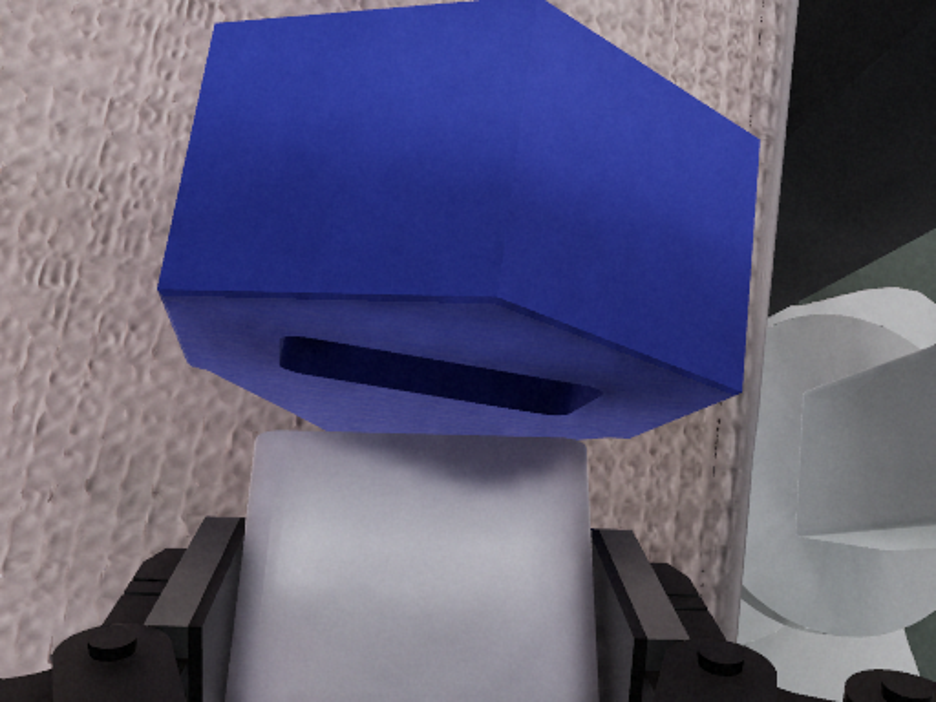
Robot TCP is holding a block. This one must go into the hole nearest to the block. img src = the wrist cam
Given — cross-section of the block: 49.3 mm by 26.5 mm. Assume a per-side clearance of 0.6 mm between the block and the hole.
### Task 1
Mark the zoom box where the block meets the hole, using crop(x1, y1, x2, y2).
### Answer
crop(200, 132, 770, 702)
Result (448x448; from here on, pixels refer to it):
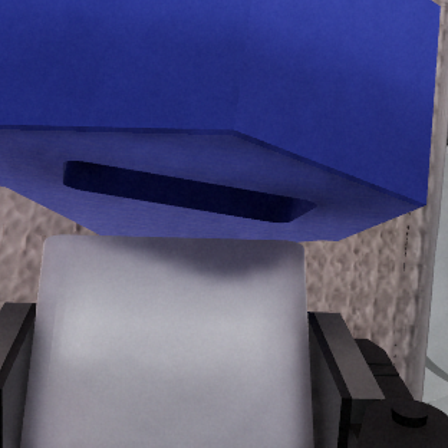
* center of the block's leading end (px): (174, 264)
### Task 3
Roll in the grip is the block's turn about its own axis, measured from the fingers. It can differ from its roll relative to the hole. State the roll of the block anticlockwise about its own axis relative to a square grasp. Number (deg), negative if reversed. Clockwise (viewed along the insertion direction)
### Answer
1
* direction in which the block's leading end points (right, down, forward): [0.01, -0.88, 0.48]
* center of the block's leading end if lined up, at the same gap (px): (175, 265)
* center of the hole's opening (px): (185, 194)
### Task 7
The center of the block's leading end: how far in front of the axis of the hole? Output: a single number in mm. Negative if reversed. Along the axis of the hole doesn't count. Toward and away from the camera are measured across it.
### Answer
1.7
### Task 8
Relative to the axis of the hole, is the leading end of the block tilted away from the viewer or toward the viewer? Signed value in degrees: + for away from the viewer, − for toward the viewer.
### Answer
15
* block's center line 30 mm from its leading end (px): (169, 418)
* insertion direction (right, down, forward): [0.13, -0.96, 0.24]
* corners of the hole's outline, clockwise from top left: (63, 157), (323, 202), (285, 224), (62, 187)
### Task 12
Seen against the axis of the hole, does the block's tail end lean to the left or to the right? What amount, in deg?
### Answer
right, 6°
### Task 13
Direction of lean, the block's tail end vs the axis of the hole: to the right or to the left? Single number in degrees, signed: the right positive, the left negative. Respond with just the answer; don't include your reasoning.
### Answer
6
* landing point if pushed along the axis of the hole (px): (185, 192)
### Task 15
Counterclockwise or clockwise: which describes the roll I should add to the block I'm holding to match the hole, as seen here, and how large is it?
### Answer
Clockwise, 9°.
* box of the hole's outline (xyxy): [62, 157, 323, 224]
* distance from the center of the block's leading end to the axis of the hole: 1.7 mm
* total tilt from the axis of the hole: 16°
